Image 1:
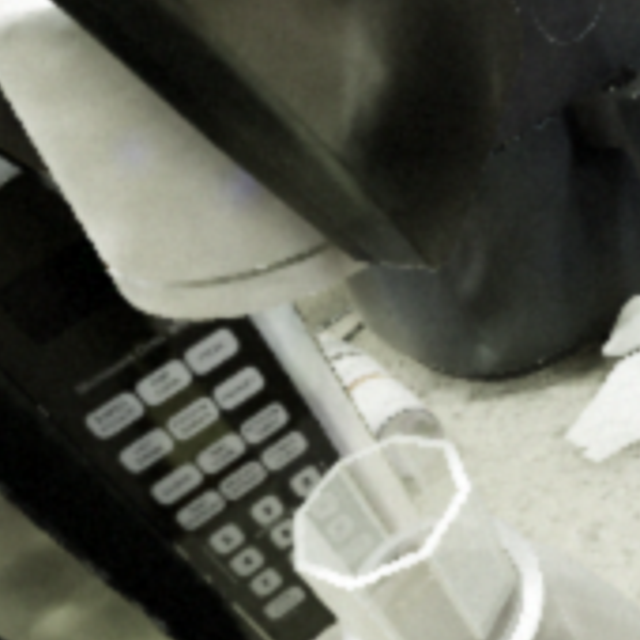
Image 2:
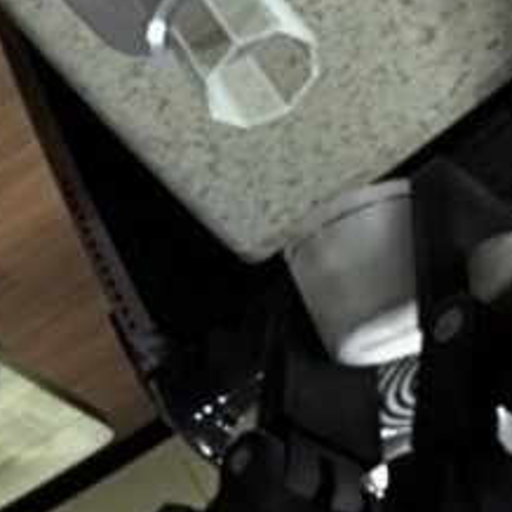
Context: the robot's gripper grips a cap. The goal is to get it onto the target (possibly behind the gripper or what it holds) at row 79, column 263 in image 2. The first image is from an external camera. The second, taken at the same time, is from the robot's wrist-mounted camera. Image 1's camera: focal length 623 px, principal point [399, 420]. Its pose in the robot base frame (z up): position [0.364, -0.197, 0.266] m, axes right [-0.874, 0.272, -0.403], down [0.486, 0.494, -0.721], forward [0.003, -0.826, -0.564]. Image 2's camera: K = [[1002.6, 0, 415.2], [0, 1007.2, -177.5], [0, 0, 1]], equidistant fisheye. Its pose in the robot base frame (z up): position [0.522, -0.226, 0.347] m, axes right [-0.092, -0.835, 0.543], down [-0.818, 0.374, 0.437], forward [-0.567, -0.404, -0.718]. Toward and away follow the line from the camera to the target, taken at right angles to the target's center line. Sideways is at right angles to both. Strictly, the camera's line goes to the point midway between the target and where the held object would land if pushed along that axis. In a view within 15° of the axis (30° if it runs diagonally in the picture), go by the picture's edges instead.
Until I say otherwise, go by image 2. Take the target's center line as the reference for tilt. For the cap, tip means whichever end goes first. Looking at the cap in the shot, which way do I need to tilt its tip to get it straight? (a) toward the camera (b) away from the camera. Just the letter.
b

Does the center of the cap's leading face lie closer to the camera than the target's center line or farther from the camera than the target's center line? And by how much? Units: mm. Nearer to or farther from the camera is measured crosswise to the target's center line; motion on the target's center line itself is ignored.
6.4 mm farther

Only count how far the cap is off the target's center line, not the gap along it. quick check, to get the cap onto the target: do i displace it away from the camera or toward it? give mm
toward the camera, 6.4 mm
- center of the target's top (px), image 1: [377, 503]
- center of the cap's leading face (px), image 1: [274, 225]
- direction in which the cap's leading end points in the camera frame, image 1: [0.23, 0.68, 0.69]
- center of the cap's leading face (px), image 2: [363, 223]
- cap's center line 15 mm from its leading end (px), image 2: [395, 292]
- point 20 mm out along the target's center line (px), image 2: [310, 144]
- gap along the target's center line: 37.1 mm
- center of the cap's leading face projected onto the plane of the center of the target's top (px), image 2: [271, 98]
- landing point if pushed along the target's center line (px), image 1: [418, 478]
